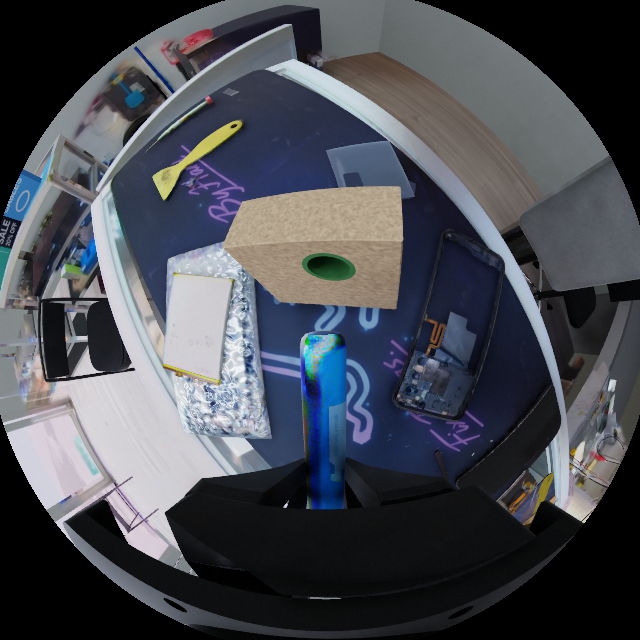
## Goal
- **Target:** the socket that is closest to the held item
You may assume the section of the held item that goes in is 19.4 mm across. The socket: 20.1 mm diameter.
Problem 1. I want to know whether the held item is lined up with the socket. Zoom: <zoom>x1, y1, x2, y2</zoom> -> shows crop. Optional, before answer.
<zoom>140, 190, 480, 530</zoom>
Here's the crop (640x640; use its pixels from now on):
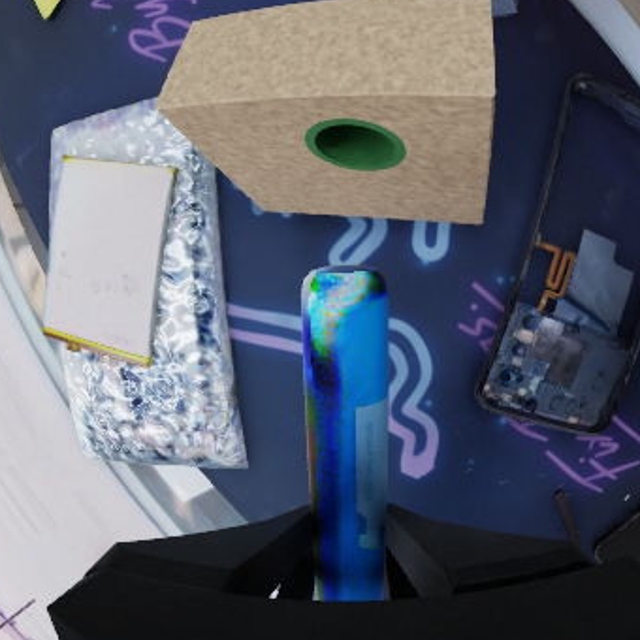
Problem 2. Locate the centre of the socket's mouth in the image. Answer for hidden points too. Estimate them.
(355, 147)
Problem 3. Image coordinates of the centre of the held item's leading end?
(344, 265)
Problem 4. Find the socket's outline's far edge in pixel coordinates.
(352, 165)
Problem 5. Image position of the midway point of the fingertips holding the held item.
(349, 523)
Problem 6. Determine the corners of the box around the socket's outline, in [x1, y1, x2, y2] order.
[314, 124, 396, 166]
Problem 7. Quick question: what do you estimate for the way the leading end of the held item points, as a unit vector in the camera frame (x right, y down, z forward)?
[-0.02, -1.00, -0.02]
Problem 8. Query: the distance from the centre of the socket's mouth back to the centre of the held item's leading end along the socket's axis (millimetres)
29.8
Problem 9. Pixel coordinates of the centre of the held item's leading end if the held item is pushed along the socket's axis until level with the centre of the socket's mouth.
(363, 148)
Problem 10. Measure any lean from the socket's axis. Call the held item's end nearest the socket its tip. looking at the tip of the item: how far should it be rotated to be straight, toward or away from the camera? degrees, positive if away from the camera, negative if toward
+17°
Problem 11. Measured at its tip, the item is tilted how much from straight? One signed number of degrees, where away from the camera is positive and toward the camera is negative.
-17°
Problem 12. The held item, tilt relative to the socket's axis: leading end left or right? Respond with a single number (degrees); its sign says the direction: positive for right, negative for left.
-11
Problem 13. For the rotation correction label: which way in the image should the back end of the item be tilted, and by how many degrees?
Left, 11°
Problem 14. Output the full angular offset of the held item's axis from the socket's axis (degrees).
20
